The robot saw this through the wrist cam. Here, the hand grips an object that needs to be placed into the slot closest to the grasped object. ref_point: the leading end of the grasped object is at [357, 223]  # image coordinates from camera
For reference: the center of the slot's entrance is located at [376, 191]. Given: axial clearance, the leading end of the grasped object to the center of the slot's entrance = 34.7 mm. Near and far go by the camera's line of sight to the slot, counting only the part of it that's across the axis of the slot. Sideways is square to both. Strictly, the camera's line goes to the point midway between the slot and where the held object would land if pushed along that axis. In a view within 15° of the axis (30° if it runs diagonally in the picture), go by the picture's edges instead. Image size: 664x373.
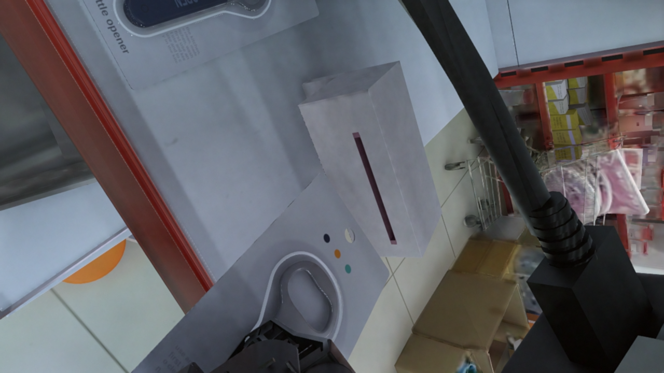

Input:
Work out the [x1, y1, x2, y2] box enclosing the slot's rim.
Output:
[354, 136, 395, 240]
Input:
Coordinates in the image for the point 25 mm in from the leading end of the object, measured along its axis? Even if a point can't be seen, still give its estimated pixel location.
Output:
[338, 251]
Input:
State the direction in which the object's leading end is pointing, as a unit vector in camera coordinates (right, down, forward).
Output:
[0.42, -0.50, 0.76]
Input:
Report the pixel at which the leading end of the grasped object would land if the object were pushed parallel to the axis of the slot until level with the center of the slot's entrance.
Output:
[379, 191]
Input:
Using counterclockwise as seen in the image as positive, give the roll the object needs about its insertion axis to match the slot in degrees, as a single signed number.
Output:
-15
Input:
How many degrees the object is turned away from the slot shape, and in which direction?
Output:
15° counterclockwise
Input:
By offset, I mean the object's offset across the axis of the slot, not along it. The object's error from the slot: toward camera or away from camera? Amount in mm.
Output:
Toward camera, 2 mm.
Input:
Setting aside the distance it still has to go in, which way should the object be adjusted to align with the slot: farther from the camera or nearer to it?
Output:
Farther
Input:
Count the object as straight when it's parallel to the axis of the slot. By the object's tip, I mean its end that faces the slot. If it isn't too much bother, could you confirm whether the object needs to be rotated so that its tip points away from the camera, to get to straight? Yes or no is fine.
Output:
No
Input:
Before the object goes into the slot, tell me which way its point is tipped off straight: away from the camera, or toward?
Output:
Away
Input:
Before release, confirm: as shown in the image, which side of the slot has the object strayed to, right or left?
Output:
Right
